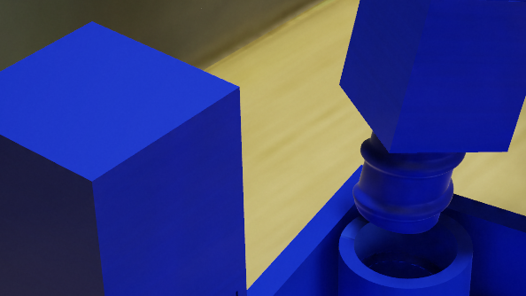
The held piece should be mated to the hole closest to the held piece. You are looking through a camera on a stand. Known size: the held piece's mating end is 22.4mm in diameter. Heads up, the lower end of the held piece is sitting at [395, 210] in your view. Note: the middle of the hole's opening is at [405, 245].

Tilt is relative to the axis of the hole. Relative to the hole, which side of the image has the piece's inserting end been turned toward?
Left
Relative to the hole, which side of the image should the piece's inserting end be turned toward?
Right
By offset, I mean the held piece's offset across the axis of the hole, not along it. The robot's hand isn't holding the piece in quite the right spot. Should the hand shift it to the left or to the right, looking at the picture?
It should shift it to the right.
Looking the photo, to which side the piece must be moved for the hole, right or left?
Right
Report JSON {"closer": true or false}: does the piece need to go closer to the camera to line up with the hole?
{"closer": true}
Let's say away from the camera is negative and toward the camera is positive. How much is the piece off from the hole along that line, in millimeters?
-2.6 mm
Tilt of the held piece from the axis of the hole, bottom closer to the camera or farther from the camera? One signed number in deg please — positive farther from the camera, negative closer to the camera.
-5.8
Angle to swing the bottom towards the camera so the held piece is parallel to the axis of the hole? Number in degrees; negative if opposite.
-5.8
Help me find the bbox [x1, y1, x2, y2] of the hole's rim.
[353, 214, 457, 278]
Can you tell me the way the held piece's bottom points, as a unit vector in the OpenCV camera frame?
[-0.22, 0.82, 0.53]
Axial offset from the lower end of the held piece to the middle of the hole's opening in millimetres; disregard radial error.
8.3 mm
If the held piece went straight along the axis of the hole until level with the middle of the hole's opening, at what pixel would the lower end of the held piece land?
[393, 238]
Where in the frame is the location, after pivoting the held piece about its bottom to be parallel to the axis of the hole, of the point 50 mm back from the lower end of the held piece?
[402, 21]
